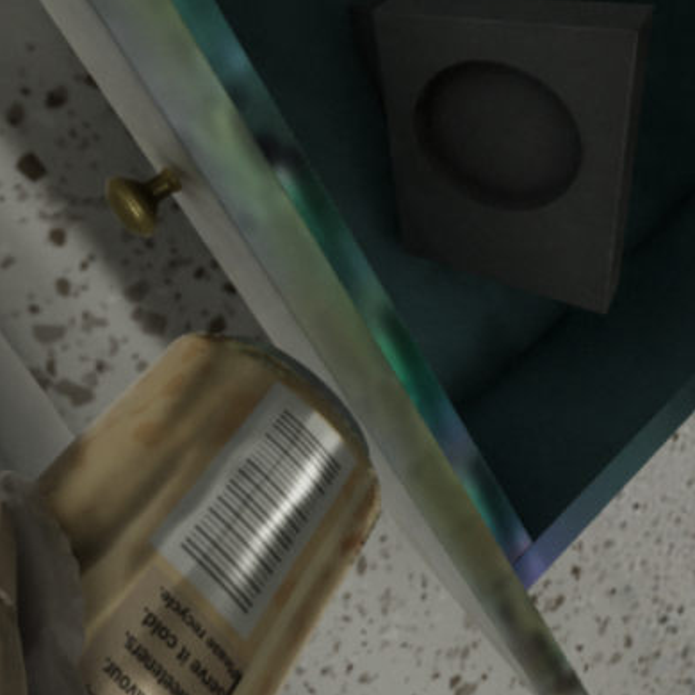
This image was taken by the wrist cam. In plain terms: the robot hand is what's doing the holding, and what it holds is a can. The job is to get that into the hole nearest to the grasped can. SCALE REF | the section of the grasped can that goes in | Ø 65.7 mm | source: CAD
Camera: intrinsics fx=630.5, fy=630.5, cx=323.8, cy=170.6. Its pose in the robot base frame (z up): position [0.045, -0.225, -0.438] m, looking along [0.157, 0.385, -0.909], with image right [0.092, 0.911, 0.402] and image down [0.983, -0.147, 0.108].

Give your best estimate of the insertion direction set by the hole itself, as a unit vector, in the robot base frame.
[-0.39, 0.83, -0.41]
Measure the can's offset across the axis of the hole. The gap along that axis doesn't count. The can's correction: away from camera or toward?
Away from the camera.
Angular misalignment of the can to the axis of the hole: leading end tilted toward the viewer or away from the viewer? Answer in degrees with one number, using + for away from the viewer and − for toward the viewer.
0
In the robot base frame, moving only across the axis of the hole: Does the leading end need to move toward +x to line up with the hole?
Yes
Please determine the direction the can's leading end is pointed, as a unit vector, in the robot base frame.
[-0.38, 0.83, -0.41]
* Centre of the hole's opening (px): (491, 140)
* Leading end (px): (289, 405)
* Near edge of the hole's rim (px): (538, 78)
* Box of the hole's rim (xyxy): [413, 60, 581, 210]
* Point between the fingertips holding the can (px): (77, 627)
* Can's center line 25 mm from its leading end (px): (226, 487)
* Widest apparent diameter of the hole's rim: 178 px
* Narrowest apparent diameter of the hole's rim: 138 px
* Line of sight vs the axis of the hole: 39 degrees
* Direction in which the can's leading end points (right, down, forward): [0.56, -0.54, 0.63]
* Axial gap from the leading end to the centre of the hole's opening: 139.8 mm
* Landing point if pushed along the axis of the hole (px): (495, 132)
